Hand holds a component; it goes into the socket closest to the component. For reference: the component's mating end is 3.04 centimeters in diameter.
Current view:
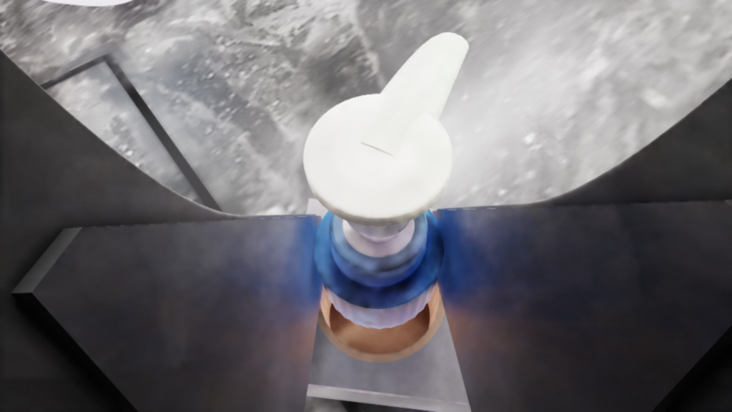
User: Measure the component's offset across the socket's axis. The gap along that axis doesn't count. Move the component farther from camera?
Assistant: No
